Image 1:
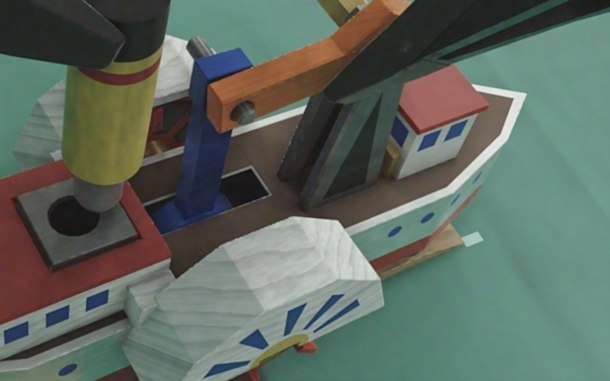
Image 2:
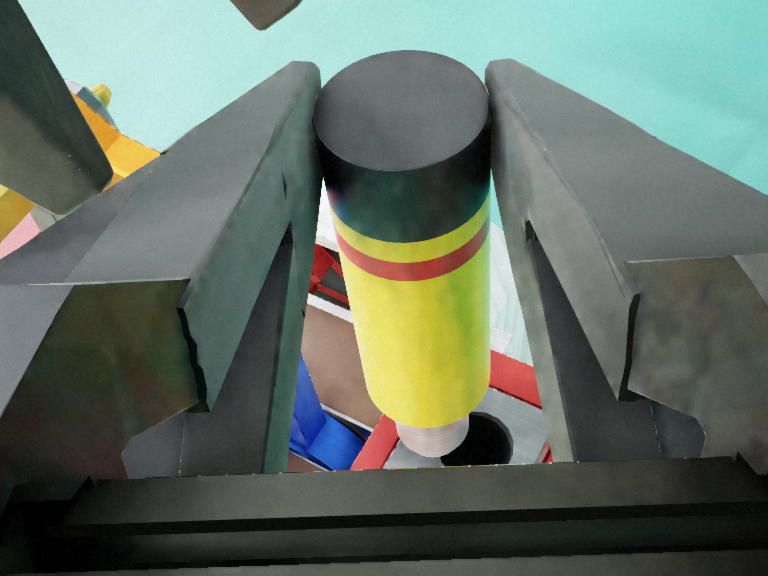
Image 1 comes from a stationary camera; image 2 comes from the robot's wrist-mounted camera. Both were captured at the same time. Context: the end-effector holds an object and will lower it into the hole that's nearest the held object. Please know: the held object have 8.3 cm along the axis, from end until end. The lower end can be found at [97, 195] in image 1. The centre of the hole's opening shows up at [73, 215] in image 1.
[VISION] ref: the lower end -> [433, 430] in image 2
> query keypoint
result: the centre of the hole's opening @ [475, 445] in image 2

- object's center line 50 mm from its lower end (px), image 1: [111, 83]
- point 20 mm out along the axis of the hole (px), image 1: [75, 172]
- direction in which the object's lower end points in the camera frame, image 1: [-0.24, 0.57, 0.79]
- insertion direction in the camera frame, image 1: [-0.21, 0.60, 0.77]
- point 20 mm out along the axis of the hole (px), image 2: [471, 397]
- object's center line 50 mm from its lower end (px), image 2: [417, 272]
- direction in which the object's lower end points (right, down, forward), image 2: [0.09, 0.60, 0.79]
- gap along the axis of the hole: 3 mm
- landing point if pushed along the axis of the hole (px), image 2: [434, 436]
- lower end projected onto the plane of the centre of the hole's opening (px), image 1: [96, 201]
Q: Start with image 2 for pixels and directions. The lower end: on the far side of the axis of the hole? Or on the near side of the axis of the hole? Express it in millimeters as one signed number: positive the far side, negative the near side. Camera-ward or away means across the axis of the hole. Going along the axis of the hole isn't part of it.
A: 3
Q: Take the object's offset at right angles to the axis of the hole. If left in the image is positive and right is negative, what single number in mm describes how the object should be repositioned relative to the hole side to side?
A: -8 mm
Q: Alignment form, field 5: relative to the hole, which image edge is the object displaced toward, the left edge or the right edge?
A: Left edge
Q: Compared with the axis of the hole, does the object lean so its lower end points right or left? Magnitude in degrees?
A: left, 1 degree
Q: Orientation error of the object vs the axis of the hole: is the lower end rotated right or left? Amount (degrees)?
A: left, 1 degree
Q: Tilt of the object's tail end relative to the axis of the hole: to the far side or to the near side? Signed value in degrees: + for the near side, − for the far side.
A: -3
